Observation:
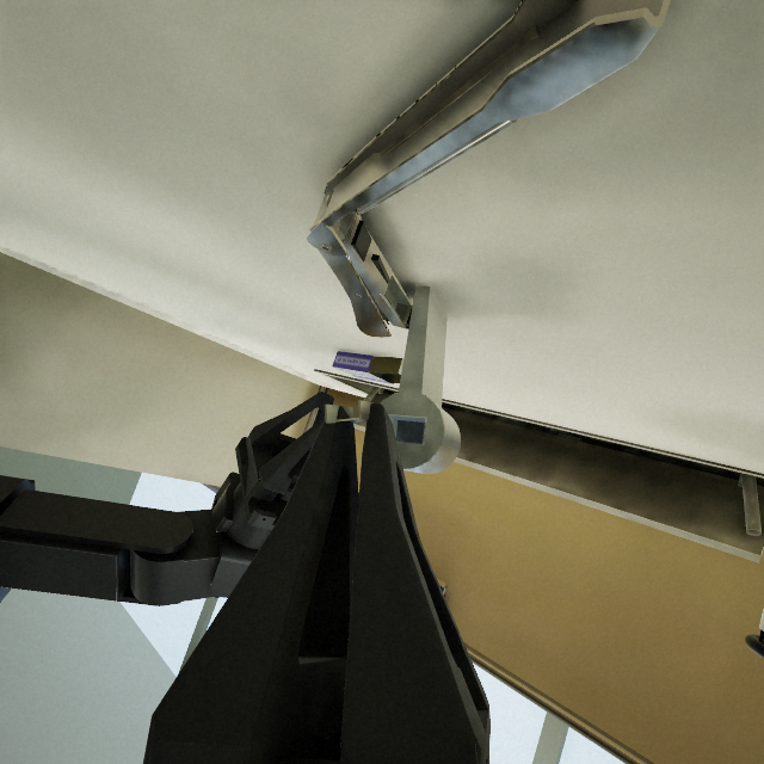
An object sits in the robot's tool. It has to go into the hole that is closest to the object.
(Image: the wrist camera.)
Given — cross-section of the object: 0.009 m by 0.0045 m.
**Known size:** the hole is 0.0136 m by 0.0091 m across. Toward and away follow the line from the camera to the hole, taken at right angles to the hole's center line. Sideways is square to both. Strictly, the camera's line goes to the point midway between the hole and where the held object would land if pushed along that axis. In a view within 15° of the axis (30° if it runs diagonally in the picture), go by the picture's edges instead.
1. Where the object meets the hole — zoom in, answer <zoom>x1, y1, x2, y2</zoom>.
<zoom>290, 330, 460, 500</zoom>
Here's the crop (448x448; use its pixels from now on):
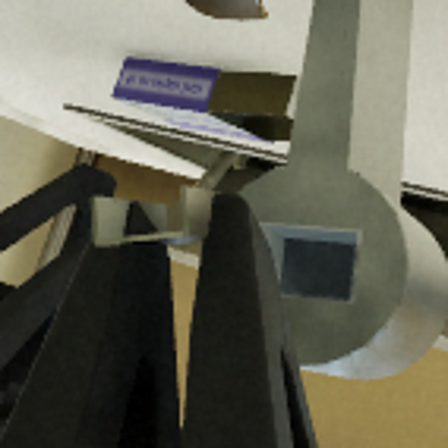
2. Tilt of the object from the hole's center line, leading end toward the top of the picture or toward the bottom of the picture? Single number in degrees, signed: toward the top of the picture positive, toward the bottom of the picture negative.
+5
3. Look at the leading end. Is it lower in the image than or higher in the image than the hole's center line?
lower
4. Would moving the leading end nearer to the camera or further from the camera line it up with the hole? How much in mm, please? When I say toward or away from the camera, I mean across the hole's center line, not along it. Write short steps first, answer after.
Leading end at [202, 220], hole at [304, 262]
Gap along the axis ≈ 35.6 mm
Pushed straight in, it lands at [292, 262]
Its miss has a component of 11.4 px further from the camera
Scale that way ≈ 7.12 px/mm
Offset = 11.4 / 7.12 = 1.6 mm
So: 1.6 mm nearer
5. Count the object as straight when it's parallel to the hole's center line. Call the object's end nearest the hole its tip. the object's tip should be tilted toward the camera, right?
yes
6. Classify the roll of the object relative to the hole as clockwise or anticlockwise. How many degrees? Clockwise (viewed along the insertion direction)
11 degrees anticlockwise
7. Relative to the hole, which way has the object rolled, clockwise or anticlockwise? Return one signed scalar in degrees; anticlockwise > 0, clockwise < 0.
+11
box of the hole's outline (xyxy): [252, 224, 357, 301]
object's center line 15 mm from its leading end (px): [167, 218]
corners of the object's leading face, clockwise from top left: [160, 204], [240, 196], [244, 237], [164, 245]
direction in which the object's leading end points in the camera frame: [0.20, 0.08, 0.98]
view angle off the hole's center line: 17 degrees
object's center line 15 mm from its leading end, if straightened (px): [151, 196]
